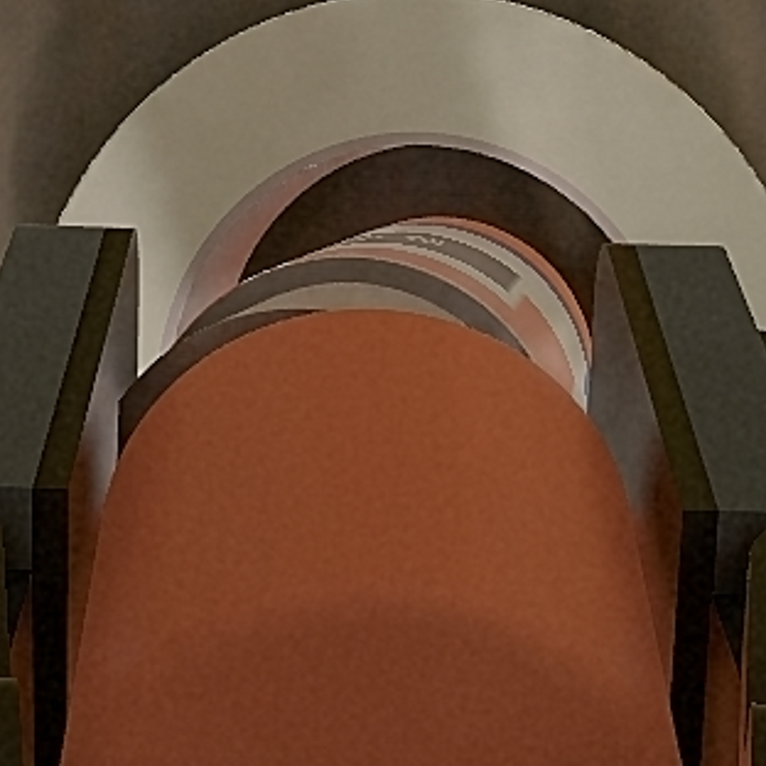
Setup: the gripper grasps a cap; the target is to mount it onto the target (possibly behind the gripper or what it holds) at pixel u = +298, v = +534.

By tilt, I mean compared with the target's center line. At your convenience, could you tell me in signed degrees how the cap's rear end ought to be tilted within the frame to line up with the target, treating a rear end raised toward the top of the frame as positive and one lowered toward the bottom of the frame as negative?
+19°
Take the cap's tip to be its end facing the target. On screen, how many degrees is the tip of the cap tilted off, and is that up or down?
19°, up
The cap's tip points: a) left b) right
a
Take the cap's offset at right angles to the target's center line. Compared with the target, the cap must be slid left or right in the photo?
Left
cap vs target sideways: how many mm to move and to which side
4 mm, left
